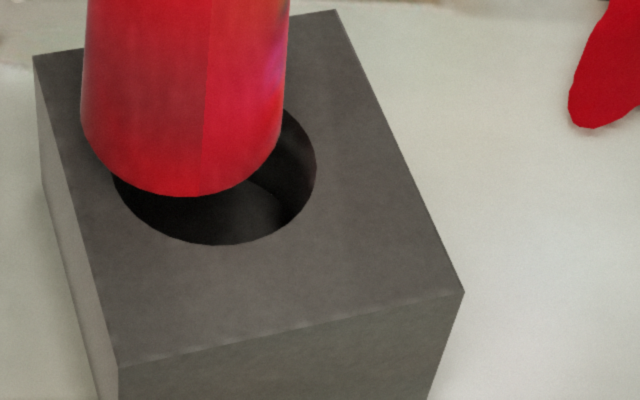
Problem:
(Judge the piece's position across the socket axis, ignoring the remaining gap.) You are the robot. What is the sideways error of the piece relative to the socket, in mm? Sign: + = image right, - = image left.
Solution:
-8.4 mm

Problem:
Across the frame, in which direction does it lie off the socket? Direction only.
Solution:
left

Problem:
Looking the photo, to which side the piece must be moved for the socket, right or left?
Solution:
Right

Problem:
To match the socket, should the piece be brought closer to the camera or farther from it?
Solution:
Closer

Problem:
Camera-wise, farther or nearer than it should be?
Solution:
Farther
